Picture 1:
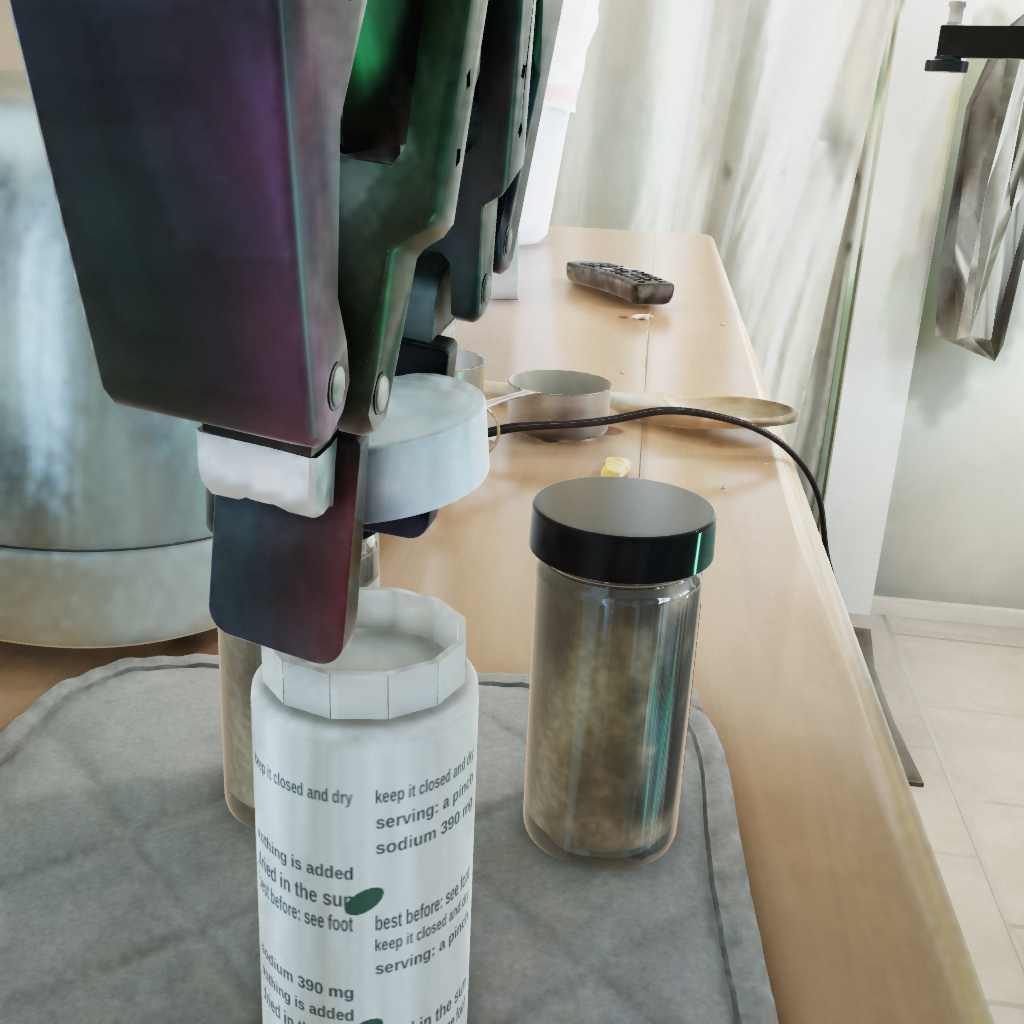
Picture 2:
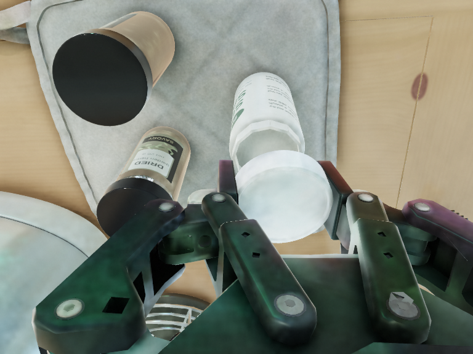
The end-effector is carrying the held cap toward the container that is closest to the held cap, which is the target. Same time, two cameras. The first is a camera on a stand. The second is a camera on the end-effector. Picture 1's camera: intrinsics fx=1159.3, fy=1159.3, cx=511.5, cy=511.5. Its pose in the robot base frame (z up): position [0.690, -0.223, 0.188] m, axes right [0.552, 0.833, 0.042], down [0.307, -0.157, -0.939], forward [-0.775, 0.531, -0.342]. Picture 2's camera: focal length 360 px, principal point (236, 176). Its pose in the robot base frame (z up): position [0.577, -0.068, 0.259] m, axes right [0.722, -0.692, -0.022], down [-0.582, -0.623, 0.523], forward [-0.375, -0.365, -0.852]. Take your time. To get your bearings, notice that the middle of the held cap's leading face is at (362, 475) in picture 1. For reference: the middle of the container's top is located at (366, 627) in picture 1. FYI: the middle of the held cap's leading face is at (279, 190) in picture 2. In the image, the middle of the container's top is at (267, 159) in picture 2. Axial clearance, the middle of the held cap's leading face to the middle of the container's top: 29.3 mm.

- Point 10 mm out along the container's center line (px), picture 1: (366, 574)
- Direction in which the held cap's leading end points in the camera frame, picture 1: [0.04, 0.92, 0.39]
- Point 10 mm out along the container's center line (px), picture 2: (268, 169)
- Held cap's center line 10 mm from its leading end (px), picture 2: (282, 205)
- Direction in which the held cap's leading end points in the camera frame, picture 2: [-0.05, -0.58, 0.81]
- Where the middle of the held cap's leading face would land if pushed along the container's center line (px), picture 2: (274, 158)
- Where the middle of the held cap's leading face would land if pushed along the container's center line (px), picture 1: (363, 636)

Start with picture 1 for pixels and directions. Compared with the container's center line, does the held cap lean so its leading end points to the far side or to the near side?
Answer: Far side

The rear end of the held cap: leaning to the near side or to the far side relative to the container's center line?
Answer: Near side

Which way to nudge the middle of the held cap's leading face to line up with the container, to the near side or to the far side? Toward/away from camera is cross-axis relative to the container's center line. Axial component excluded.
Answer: Far side

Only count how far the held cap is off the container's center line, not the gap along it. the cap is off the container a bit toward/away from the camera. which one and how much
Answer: toward, 3.6 mm

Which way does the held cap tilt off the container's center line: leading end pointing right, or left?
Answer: Right

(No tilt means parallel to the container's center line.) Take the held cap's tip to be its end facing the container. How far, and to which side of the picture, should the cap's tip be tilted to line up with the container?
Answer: 5° to the left
